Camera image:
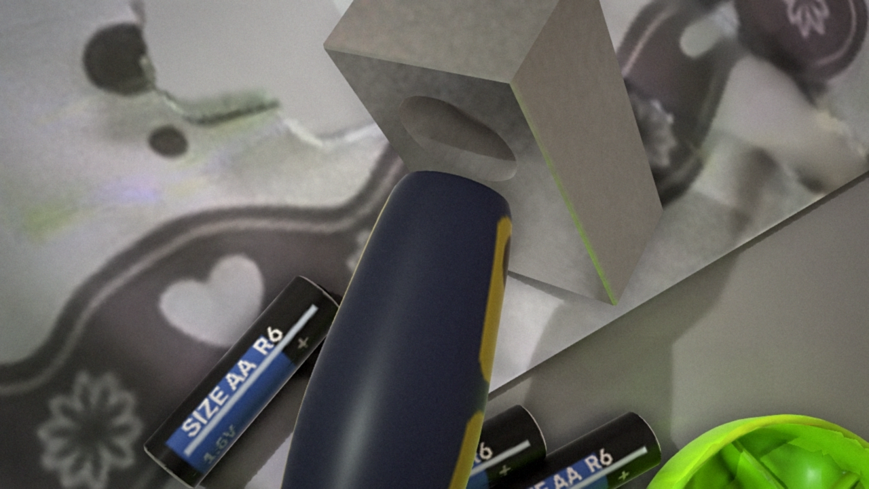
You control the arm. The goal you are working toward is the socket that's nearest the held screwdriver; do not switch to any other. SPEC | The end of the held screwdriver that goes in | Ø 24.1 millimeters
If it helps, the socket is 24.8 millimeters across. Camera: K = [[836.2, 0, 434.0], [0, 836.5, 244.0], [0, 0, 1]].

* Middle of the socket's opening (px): (456, 140)
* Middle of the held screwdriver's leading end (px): (457, 188)
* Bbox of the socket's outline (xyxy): [398, 96, 516, 181]
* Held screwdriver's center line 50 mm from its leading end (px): (377, 467)
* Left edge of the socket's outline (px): (398, 105)
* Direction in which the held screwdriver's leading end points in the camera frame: [0.27, -0.92, 0.29]
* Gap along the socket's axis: 9 mm
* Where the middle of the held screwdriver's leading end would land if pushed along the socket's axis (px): (481, 148)
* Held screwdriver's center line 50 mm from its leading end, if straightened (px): (310, 438)
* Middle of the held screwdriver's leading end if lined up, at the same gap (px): (433, 179)
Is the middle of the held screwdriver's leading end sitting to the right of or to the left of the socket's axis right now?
Right
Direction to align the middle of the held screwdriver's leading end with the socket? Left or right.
Left
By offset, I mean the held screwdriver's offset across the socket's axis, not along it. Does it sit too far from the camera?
No.
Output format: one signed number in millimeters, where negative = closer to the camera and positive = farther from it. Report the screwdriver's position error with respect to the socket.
-2
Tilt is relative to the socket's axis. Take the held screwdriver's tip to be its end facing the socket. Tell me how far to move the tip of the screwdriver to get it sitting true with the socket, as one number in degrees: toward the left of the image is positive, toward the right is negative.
-14°
